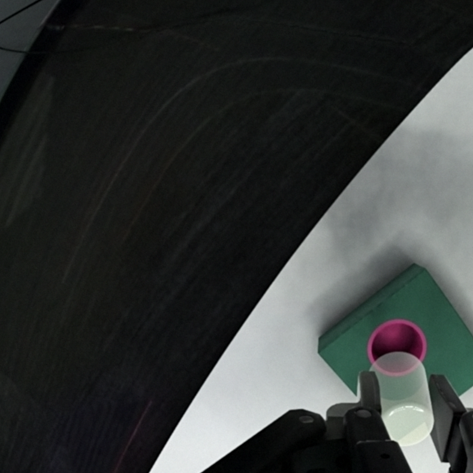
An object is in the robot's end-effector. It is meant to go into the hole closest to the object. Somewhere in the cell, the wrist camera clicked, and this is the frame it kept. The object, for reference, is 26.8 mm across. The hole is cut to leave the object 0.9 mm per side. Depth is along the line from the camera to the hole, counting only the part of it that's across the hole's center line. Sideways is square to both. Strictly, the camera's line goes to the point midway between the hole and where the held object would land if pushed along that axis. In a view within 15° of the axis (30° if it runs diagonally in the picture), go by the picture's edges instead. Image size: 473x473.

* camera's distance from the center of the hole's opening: 21.5 cm
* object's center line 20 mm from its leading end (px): (401, 402)
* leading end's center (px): (396, 377)
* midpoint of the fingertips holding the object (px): (399, 392)
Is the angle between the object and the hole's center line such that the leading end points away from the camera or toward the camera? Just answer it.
toward
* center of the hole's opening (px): (397, 348)
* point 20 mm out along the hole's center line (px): (404, 361)
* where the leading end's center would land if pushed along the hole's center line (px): (385, 351)
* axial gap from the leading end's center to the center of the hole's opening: 36.0 mm
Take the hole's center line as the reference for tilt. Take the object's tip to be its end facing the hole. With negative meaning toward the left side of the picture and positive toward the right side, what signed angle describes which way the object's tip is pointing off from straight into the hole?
+7°
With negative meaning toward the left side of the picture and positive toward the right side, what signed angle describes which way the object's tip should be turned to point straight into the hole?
-7°
